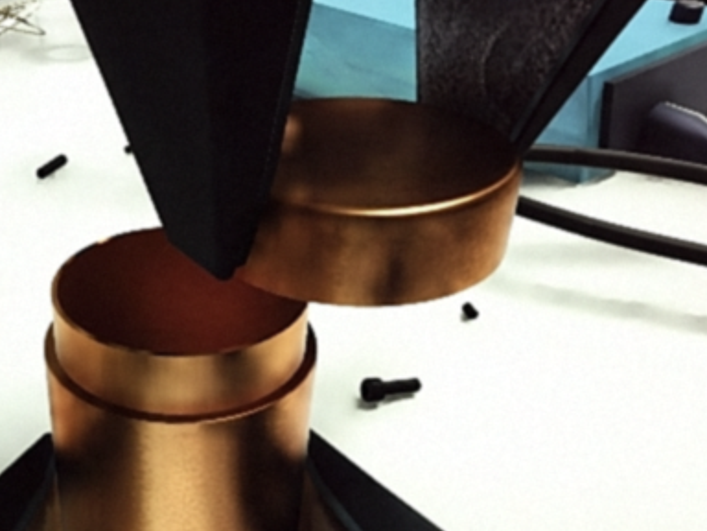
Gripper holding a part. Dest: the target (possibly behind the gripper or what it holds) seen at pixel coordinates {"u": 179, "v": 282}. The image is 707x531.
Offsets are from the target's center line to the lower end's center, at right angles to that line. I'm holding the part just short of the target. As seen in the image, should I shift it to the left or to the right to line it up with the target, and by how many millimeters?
To the left, 18.9 mm
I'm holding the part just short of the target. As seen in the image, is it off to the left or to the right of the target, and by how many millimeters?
To the right, 18.9 mm
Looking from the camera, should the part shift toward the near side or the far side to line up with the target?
Near side
